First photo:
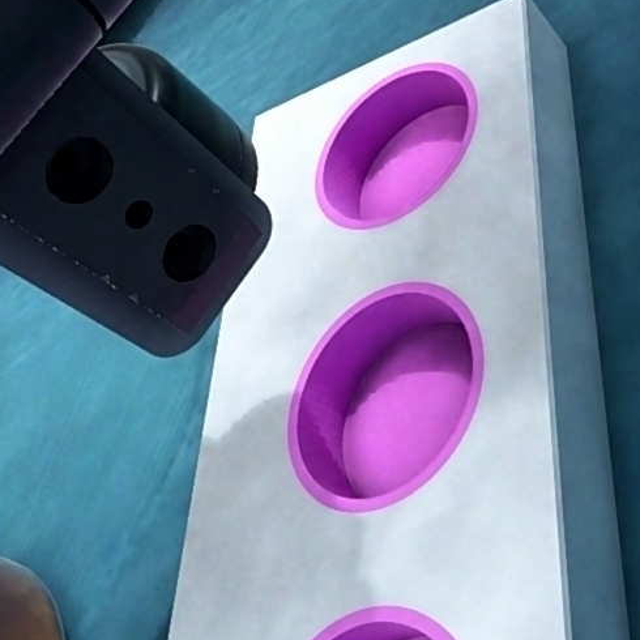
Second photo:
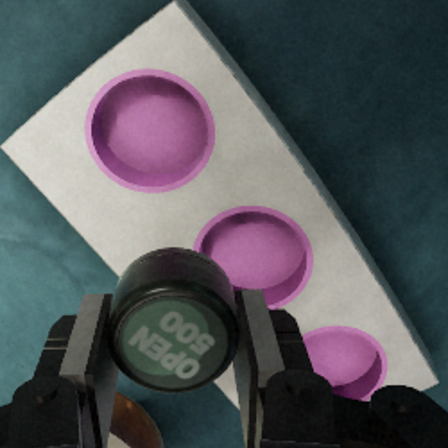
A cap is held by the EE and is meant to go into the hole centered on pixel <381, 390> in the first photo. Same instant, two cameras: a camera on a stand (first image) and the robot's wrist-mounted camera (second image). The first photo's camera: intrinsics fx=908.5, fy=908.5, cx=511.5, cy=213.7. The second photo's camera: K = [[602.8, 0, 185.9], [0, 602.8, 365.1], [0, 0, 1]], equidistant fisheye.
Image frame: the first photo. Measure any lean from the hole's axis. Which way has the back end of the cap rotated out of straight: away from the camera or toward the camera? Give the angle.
Toward the camera, 7°
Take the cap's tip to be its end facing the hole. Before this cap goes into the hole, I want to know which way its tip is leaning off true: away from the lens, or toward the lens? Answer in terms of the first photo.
Away from the lens
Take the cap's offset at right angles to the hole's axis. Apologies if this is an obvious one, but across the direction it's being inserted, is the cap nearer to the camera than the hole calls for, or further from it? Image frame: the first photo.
further
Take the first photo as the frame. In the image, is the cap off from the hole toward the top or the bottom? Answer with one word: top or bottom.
top
